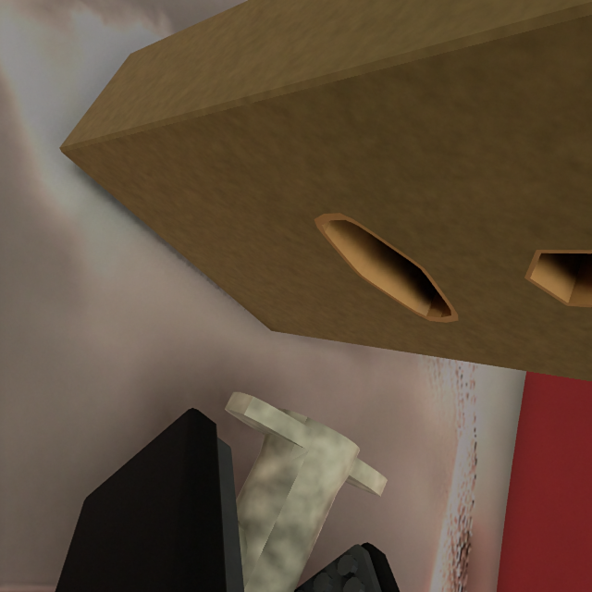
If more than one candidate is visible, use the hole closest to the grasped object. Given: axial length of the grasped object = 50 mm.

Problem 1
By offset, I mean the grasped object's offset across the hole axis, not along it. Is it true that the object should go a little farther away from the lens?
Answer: Yes
